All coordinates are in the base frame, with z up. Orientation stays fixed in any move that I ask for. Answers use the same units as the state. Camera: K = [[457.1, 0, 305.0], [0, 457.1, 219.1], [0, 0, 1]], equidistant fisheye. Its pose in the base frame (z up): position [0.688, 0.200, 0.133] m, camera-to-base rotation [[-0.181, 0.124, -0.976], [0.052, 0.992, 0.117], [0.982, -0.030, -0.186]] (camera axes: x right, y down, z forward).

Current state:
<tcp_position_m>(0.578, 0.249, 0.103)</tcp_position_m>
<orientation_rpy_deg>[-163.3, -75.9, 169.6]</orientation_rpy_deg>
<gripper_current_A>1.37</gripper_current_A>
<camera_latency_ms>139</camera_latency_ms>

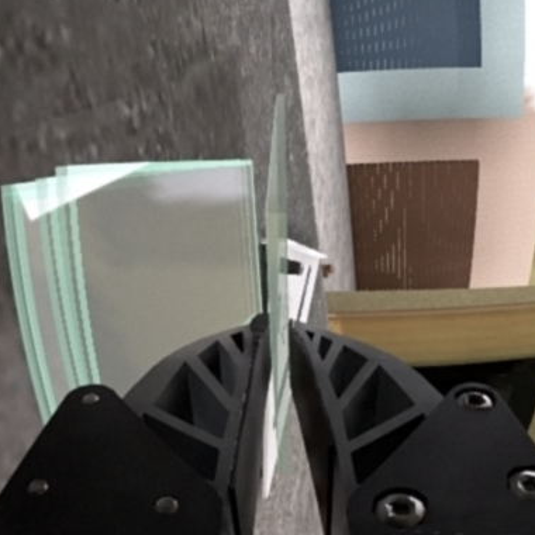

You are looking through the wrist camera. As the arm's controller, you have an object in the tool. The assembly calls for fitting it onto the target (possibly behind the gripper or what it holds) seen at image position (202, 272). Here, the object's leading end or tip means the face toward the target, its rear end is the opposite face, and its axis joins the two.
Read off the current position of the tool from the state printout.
(0.578, 0.249, 0.103)
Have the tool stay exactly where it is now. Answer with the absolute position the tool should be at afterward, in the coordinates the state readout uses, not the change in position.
(0.578, 0.249, 0.103)
